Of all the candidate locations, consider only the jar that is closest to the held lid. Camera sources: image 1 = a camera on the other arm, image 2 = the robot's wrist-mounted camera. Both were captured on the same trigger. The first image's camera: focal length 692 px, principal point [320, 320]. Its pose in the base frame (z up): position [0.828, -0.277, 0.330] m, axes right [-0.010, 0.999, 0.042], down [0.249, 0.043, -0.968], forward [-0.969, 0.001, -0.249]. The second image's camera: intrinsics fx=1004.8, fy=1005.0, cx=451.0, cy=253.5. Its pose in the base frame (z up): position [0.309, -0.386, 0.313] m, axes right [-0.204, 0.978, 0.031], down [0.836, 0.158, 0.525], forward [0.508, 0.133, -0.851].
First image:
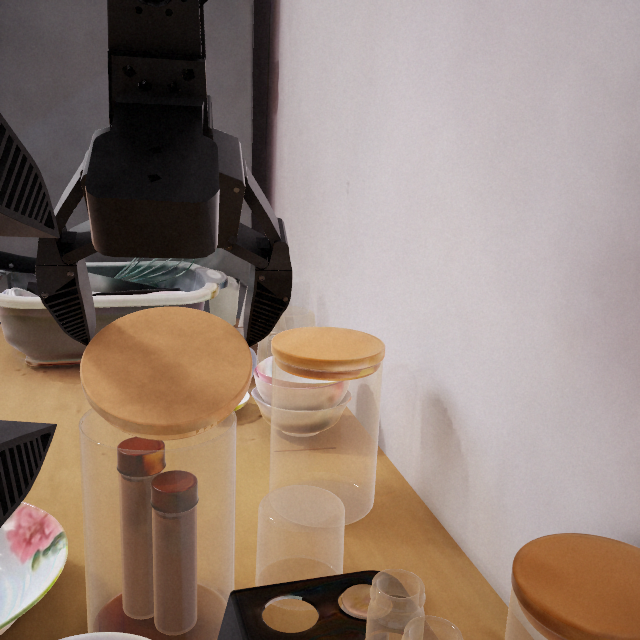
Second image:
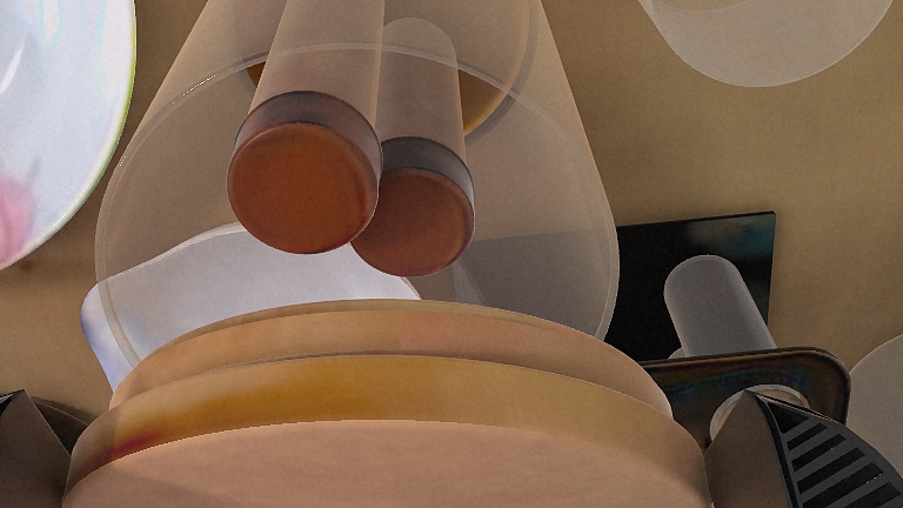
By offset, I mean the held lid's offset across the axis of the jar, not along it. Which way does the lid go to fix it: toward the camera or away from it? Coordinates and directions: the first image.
Away from the camera, 9.9 mm.

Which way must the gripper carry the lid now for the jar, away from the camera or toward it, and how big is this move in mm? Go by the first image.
Away from the camera, 9.9 mm.

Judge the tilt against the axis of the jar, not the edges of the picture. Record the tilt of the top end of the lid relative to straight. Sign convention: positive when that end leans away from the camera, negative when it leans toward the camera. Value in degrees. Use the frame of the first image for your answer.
-27°

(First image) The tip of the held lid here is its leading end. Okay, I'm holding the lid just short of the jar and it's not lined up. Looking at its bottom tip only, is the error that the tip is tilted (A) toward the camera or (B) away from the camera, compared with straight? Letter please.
B

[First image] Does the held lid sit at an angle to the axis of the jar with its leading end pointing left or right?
right

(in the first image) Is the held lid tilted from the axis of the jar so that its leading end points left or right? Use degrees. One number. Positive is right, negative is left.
2
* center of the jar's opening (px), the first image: [159, 418]
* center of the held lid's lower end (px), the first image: [169, 383]
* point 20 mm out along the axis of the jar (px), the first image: [158, 388]
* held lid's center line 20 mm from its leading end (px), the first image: [168, 360]
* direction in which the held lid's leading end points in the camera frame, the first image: [-0.10, 0.75, 0.65]
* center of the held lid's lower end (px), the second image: [394, 425]
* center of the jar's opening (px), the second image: [360, 290]
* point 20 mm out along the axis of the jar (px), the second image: [355, 355]
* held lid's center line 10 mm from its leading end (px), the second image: [393, 481]
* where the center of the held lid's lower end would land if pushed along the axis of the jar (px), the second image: [397, 331]
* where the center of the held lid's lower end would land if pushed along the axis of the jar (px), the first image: [169, 423]

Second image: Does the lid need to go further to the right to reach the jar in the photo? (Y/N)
N
